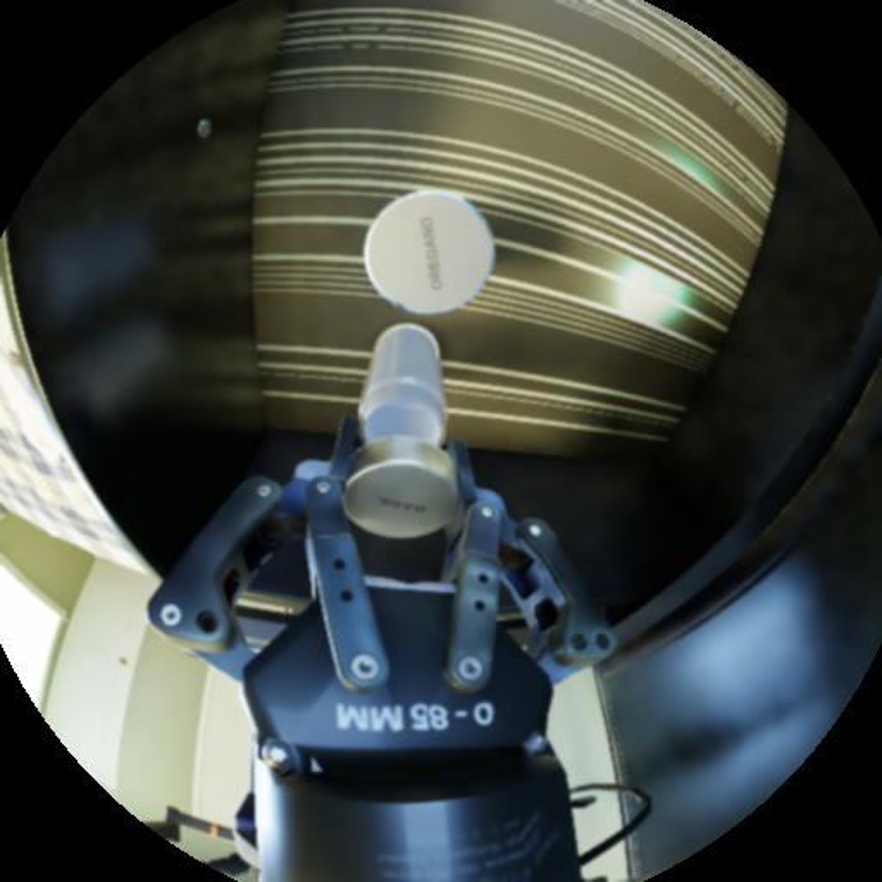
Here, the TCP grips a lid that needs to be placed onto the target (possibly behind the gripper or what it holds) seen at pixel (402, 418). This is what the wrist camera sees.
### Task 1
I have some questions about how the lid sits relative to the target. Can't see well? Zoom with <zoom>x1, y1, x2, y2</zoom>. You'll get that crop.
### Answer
<zoom>280, 330, 500, 550</zoom>
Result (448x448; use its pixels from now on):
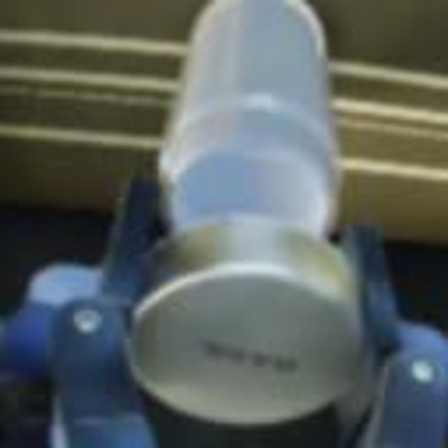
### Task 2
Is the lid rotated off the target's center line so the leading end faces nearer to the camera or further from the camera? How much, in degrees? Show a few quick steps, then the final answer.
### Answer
Leading end at (246, 304)
10 mm back along its center line: (245, 343)
If it were straight, that would be at (244, 343)
The difference has a component of 0.4 px nearer to the camera
At about 3.5 px/mm, that's 0.4 / 3.5 = 0.1 mm
Its back end leans asin(0.1 / 10) = 1° that way, so its leading end points further from the camera
=> further, 1°
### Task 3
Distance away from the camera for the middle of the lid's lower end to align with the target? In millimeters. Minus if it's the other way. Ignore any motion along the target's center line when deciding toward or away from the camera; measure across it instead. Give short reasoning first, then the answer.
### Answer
Leading end at (246, 304), target at (250, 179)
Gap along the axis ≈ 37.1 mm
Pushed straight on, it lands at (251, 189)
Its miss has a component of 10.7 px further from the camera
Scale that way ≈ 3.44 px/mm
Offset = 10.7 / 3.44 = 3.1 mm
=> -3.1
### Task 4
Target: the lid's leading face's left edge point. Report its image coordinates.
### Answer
(132, 299)
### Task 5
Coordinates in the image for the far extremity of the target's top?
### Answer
(246, 246)
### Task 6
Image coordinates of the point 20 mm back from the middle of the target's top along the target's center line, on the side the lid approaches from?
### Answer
(247, 234)
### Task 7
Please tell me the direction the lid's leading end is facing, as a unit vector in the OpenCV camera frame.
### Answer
[-0.07, -0.63, 0.77]
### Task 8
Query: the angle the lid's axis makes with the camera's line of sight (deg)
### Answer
46°
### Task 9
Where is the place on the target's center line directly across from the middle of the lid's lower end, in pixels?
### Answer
(244, 293)
